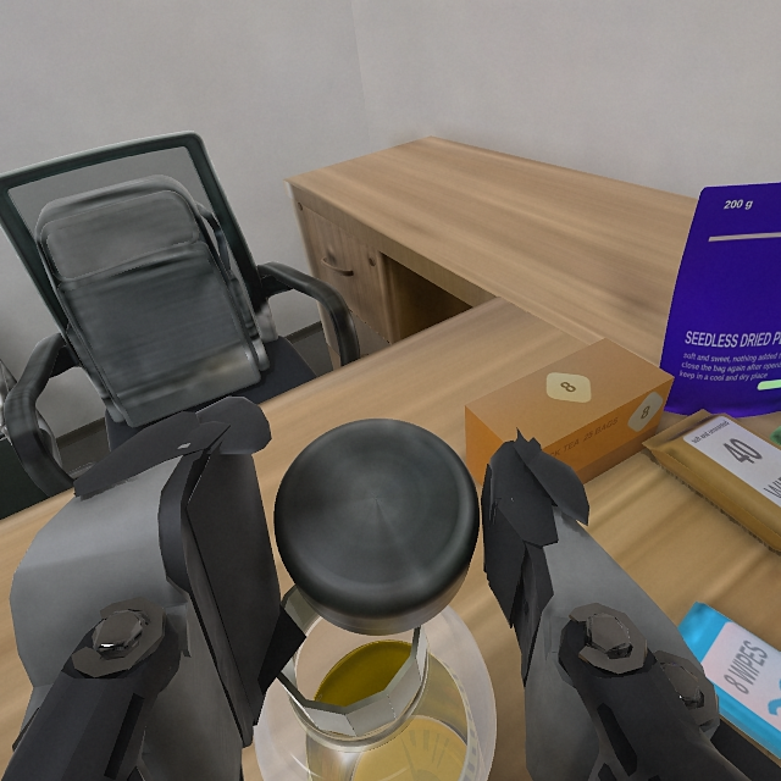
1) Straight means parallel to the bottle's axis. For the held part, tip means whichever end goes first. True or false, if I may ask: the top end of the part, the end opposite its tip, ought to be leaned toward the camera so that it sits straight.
False
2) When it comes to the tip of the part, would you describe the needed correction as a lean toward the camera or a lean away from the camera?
Toward
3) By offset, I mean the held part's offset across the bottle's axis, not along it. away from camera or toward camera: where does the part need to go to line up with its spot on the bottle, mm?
toward camera, 8 mm
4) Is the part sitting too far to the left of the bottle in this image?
No
